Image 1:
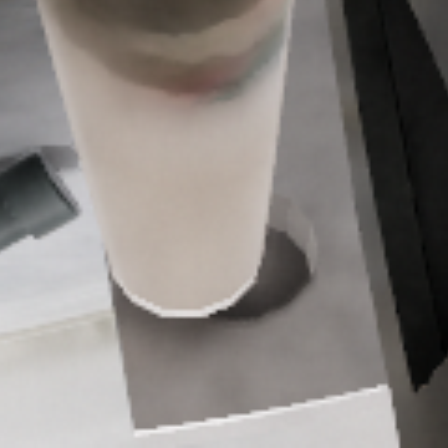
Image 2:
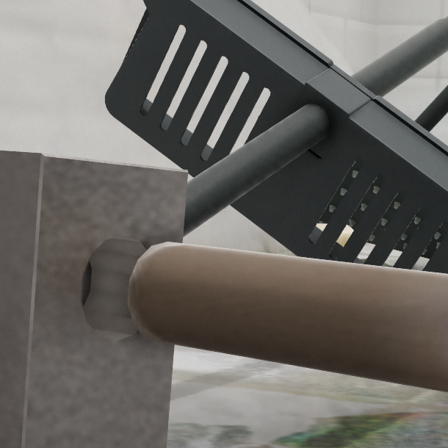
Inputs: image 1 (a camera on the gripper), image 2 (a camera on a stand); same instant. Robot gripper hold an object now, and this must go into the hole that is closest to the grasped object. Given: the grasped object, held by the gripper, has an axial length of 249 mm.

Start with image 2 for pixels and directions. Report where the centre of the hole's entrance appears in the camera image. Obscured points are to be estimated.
(119, 288)
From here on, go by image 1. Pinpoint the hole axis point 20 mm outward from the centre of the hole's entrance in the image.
(237, 223)
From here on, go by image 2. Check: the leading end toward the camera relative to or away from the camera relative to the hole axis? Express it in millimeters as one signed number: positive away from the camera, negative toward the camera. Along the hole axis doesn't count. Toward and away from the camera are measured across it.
8.9
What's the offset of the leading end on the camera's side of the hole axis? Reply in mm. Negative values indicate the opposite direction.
-8.9
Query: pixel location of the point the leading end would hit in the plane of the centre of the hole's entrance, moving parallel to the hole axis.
(143, 289)
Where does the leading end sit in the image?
(162, 291)
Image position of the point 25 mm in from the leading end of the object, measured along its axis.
(236, 302)
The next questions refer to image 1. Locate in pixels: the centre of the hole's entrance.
(238, 252)
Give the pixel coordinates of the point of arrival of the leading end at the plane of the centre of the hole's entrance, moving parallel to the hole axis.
(187, 260)
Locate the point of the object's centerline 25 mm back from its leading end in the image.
(178, 213)
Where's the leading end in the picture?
(185, 251)
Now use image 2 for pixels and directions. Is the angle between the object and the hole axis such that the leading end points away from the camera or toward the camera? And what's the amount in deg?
0°
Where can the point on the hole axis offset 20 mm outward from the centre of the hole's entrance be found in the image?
(177, 296)
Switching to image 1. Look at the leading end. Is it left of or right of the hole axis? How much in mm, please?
8.9 mm left
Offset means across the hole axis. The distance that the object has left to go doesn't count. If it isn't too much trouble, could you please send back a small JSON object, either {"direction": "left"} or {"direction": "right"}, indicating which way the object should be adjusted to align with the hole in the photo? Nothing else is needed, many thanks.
{"direction": "right"}
